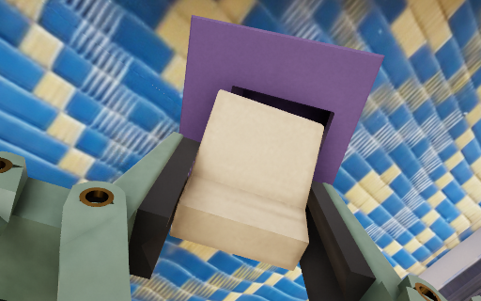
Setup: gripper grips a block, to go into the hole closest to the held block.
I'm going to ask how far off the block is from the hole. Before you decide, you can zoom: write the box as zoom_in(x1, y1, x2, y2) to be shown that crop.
zoom_in(90, 10, 340, 260)
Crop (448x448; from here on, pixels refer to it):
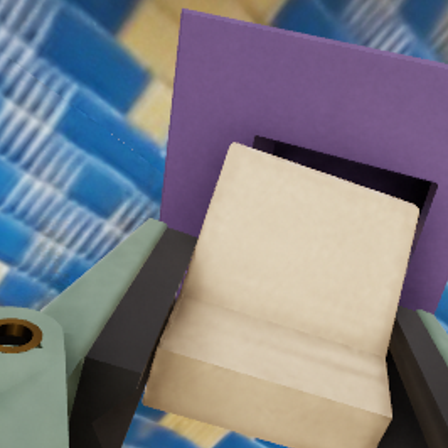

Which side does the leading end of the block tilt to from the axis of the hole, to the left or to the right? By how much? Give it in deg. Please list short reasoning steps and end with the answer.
Leading end at [293, 259]
30 mm back along its center line: [295, 316]
If it were straight, that would be at [255, 311]
The difference has a component of 38.7 px to the right
At about 4.76 px/mm, that's 38.7 / 4.76 = 8.1 mm
Its tail end leans asin(8.1 / 30) = 16° that way, so its leading end points to the left
So: Left, 16°

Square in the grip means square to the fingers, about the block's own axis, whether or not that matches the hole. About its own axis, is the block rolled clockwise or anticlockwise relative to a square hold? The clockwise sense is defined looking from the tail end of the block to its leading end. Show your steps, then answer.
Across its leading end, its midline runs from [205, 231] to [377, 287]
Square in the fingers, that would run from [206, 228] to [376, 289]
So it's rolled about 2° anticlockwise
So: Anticlockwise

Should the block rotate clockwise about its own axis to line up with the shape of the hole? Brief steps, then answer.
Across its leading end, its midline runs from [205, 231] to [377, 287]
Matched to the hole, that would run from [203, 241] to [381, 278]
So it's rolled about 7° clockwise
So: No

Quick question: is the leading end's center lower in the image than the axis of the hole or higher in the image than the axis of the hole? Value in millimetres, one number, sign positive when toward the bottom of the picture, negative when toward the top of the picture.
-0.5

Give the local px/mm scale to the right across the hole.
3.4

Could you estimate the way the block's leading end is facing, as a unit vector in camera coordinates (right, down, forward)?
[0.03, -0.37, 0.93]

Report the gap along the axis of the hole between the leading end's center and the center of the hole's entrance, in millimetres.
15.5 mm

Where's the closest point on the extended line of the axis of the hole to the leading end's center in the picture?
[307, 263]

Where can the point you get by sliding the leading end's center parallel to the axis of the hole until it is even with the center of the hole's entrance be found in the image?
[306, 241]
